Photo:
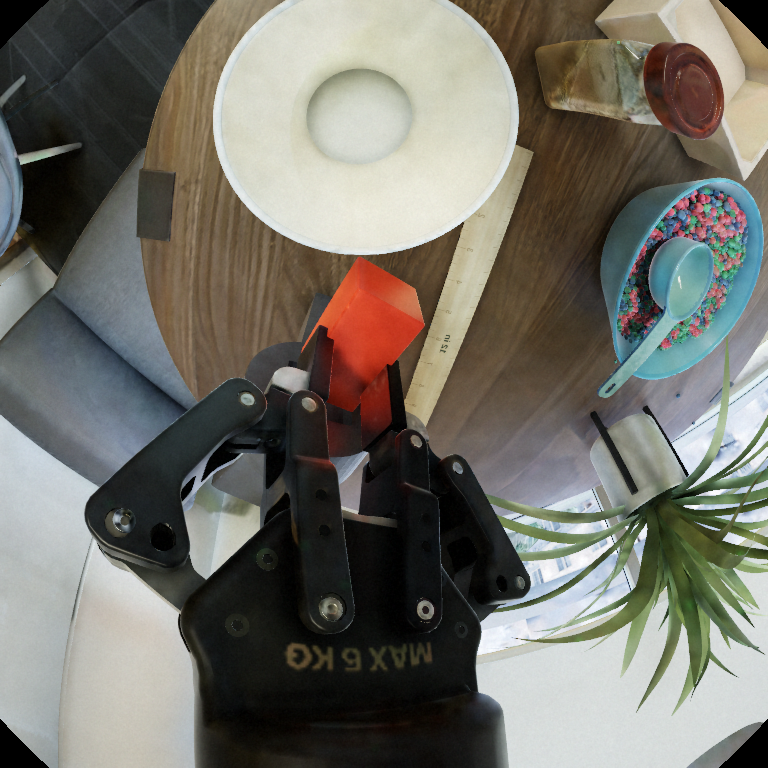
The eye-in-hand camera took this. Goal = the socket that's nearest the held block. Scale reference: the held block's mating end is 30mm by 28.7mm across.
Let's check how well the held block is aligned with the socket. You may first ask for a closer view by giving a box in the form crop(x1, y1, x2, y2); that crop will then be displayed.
crop(220, 240, 450, 470)
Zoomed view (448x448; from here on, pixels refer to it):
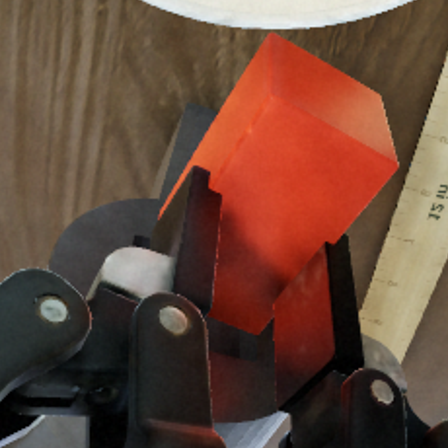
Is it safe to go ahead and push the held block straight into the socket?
Not yet. Tilt the held block's back end 8 deg to the left, pivoting on its leading end. Then guide it straight in.
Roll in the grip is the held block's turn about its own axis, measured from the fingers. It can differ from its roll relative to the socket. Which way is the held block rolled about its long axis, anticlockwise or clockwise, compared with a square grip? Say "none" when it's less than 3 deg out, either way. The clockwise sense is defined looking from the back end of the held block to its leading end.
none
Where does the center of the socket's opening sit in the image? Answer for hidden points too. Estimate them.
[192, 295]
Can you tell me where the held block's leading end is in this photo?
[206, 272]
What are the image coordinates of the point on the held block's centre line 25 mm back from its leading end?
[258, 203]
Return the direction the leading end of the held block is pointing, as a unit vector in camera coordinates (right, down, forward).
[-0.56, 0.61, 0.56]
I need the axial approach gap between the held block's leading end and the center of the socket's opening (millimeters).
9
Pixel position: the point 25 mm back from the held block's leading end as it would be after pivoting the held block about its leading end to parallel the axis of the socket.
[245, 196]
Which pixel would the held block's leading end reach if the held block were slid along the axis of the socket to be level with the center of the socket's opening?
[194, 296]
